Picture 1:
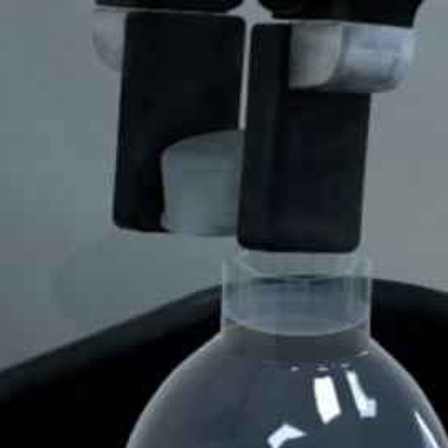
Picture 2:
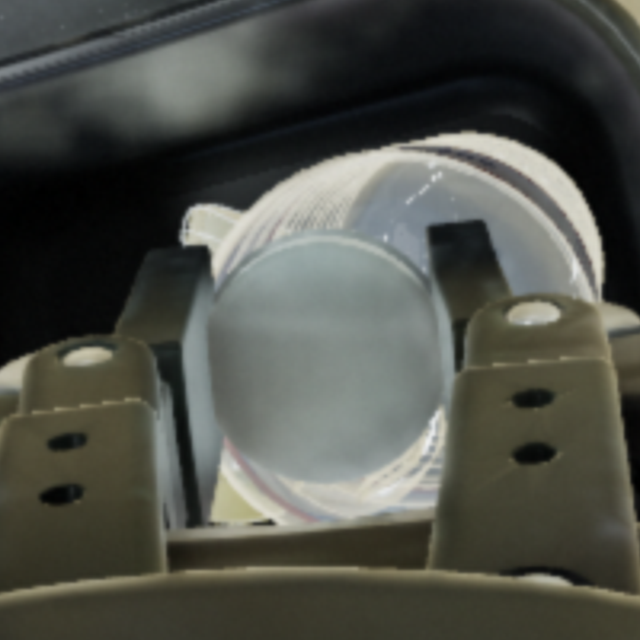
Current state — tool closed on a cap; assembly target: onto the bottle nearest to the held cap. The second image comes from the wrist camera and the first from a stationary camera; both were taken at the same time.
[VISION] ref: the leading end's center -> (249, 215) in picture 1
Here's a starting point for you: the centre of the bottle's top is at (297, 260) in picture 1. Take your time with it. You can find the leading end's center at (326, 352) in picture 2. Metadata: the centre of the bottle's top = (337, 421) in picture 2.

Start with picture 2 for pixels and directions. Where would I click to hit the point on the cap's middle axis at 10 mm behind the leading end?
(323, 363)

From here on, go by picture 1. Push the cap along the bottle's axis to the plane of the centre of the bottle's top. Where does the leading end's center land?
(247, 270)

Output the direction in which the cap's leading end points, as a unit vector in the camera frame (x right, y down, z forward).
[0.09, 0.96, 0.28]

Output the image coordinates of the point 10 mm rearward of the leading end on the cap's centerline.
(242, 157)

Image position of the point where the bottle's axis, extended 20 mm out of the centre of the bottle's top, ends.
(301, 147)

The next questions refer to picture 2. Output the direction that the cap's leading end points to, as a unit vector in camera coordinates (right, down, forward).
[0.12, 0.15, 0.98]

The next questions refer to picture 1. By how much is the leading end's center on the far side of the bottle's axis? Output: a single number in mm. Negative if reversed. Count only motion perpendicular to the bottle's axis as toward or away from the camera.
-6

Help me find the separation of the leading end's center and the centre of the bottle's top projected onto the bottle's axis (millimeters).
10

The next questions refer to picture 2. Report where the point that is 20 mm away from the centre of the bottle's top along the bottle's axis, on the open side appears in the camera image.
(305, 458)

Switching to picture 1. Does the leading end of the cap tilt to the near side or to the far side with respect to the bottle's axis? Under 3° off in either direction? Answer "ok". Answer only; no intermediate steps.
Near side

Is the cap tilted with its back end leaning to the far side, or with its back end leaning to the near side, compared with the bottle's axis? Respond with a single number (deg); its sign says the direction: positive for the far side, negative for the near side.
5

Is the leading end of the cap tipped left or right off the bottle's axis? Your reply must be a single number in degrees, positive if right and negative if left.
8

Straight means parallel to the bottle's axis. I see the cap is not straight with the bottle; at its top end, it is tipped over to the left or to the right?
It is tipped to the left.

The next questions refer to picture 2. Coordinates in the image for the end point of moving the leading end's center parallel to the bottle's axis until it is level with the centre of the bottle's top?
(340, 339)
